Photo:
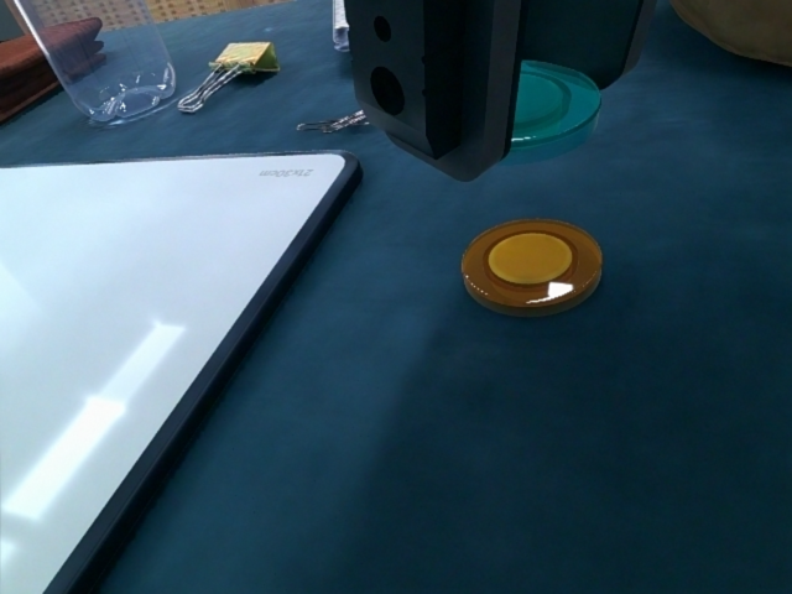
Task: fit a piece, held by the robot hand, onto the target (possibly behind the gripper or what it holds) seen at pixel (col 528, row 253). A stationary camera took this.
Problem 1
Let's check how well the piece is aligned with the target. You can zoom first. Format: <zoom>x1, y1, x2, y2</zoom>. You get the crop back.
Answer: <zoom>350, 60, 760, 470</zoom>
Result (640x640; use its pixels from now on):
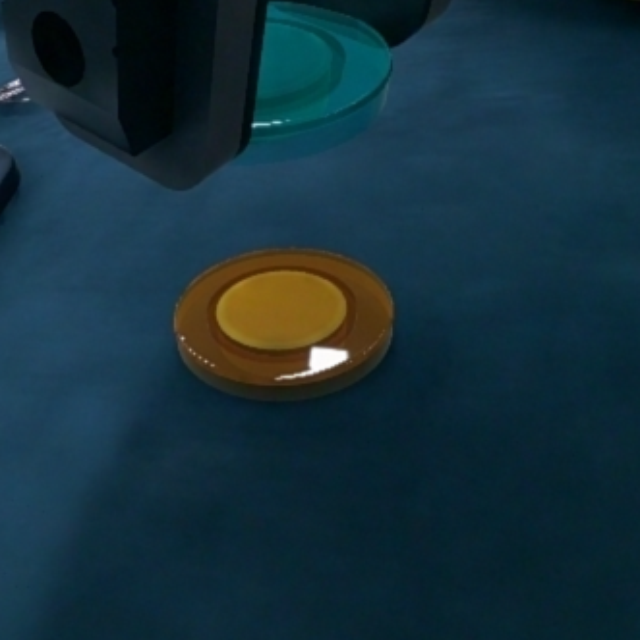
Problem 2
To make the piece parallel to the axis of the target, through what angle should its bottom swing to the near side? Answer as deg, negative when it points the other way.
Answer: 4
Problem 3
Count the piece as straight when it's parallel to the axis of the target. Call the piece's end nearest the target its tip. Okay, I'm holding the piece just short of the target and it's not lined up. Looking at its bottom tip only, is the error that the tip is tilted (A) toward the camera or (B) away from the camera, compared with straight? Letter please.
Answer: B
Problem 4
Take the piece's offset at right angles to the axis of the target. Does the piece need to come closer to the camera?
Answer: No.
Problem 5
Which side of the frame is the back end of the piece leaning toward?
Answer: Right
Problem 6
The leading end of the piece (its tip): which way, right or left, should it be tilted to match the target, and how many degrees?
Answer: Right, 5°
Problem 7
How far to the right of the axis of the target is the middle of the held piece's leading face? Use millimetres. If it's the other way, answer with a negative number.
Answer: -2.7
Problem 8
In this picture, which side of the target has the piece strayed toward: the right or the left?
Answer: It has strayed toward the left.
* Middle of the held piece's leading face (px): [245, 103]
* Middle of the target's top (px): [279, 302]
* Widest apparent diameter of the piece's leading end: 269 px
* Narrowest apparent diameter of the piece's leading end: 134 px
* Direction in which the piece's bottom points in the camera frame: [0.12, 0.69, 0.71]
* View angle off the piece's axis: 61 degrees
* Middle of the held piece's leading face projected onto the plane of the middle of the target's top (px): [260, 319]
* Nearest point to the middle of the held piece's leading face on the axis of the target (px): [268, 87]
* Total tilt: 6 degrees
